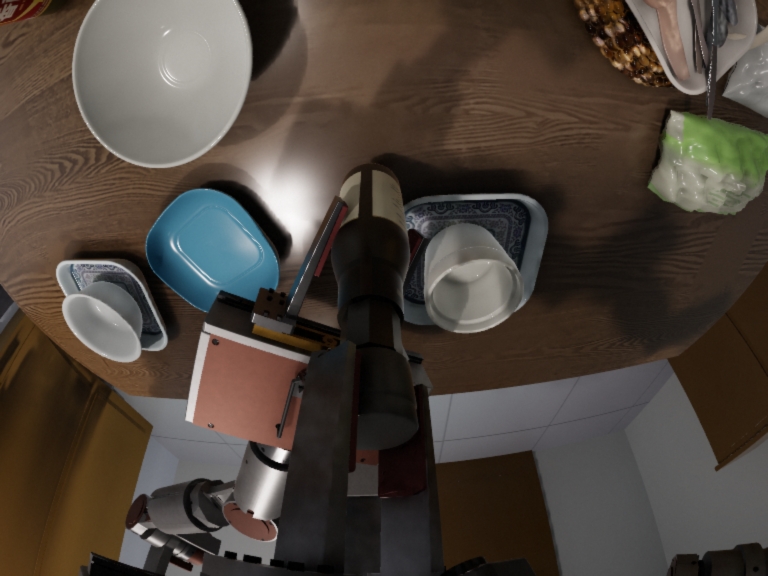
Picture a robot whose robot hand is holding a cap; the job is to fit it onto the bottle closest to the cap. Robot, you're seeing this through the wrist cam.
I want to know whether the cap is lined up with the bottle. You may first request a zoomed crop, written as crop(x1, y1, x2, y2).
crop(280, 310, 430, 460)
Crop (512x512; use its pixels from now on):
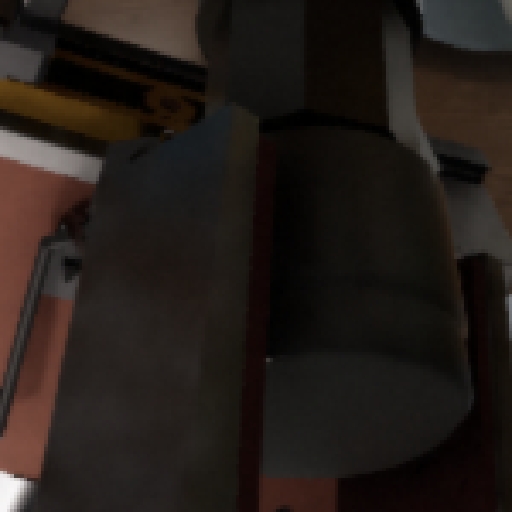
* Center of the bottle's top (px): (310, 179)
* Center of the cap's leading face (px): (309, 214)
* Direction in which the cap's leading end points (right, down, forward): [-0.09, -0.64, 0.76]
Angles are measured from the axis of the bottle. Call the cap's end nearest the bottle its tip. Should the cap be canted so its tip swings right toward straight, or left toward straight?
Right
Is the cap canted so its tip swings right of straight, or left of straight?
Left
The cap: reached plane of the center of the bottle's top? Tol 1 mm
No
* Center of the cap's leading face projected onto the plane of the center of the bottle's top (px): (309, 178)
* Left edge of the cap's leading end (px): (173, 220)
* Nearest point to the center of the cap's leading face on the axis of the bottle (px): (311, 216)
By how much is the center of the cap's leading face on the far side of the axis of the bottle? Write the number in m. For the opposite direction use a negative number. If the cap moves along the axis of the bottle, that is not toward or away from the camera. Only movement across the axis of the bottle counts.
0.000
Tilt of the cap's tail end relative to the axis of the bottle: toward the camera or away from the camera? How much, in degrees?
Toward, 1.4°
